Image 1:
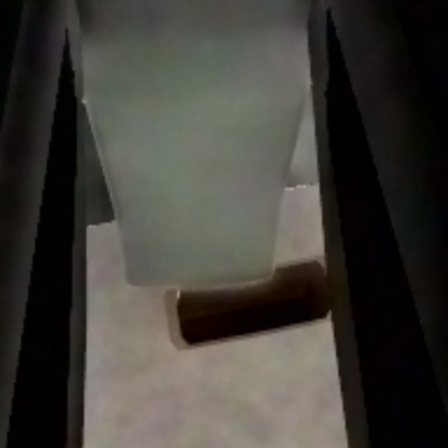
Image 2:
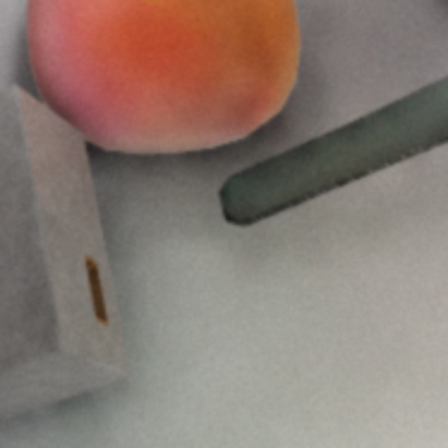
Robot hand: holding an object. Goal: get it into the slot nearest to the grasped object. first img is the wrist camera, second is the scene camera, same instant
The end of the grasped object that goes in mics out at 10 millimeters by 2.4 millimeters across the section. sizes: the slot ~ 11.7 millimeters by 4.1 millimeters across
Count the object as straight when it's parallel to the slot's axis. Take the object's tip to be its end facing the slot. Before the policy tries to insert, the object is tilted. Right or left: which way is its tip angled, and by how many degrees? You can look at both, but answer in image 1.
Right, 1.7 degrees
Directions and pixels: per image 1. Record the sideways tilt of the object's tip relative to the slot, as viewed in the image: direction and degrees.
Right, 1.7°
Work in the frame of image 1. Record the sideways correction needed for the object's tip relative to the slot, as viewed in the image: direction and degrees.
Left, 1.7°
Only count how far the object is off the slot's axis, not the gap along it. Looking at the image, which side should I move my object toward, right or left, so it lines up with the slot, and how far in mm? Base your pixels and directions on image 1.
Right, 5 mm
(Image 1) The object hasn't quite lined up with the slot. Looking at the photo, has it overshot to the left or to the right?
It has overshot to the left.
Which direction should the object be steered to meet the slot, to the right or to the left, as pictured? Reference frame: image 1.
It should be steered to the right.
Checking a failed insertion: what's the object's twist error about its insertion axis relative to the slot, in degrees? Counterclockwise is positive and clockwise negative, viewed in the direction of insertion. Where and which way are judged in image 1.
-7.4°
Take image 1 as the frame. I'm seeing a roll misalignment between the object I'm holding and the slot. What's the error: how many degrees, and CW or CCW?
7.4° CW
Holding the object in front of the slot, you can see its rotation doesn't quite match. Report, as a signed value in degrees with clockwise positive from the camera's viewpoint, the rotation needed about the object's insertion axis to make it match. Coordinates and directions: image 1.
-7.4 degrees
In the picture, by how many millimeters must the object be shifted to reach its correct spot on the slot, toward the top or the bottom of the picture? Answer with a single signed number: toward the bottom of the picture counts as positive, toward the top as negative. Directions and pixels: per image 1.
-2 mm
